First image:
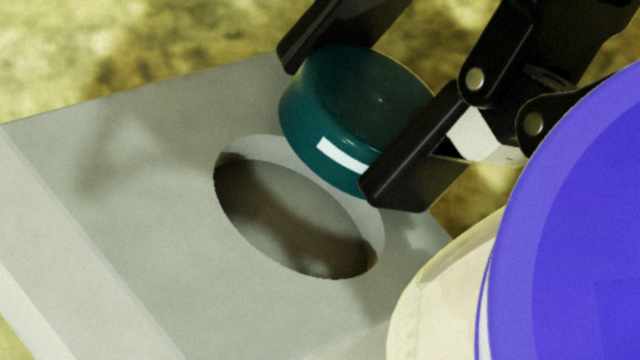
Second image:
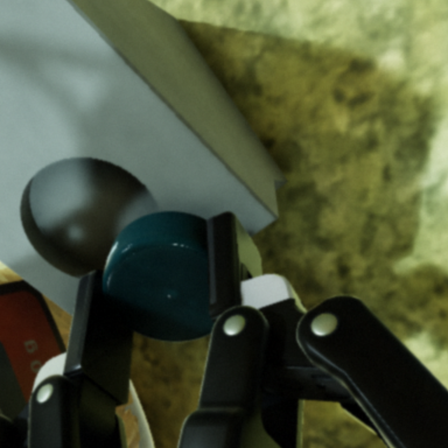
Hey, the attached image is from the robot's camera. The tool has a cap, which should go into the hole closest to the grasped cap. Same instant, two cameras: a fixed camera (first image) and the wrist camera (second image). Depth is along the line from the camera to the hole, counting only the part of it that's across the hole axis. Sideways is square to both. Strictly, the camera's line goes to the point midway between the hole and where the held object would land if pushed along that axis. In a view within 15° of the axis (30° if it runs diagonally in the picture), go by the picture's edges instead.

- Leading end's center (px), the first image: x=351, y=140
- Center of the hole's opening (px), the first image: x=300, y=205
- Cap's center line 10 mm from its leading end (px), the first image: x=371, y=112
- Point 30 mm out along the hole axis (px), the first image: x=359, y=117
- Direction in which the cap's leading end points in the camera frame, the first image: [-0.47, 0.66, 0.59]
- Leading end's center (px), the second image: x=174, y=266
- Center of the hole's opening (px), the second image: x=91, y=224
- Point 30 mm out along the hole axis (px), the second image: x=64, y=284
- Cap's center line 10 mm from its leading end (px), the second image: x=171, y=286
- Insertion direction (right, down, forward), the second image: [0.10, -0.58, 0.81]
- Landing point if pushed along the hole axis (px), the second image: x=175, y=260
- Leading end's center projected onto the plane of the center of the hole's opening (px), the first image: x=345, y=148
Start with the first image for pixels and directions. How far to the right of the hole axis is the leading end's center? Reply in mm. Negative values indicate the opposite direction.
1.4
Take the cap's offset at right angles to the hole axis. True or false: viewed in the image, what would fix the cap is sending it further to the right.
False
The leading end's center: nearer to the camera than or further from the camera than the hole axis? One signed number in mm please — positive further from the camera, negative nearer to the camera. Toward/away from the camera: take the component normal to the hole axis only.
28.5
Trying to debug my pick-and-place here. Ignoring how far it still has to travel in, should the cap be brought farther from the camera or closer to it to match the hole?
Closer
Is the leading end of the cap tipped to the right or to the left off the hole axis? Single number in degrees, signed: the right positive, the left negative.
-1
